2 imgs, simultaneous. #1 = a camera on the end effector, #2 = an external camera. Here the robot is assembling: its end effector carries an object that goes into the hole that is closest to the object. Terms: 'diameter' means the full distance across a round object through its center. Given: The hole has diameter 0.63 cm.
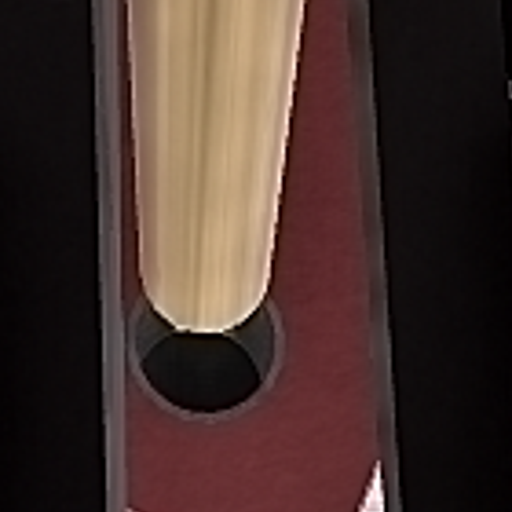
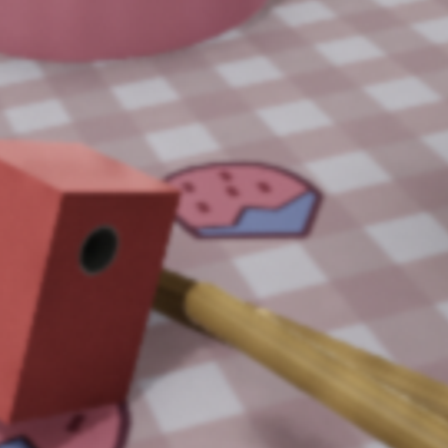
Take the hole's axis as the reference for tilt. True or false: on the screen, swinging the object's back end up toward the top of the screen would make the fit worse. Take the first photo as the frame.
True
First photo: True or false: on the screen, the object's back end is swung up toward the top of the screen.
True
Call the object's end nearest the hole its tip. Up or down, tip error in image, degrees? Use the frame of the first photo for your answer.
Down 5°
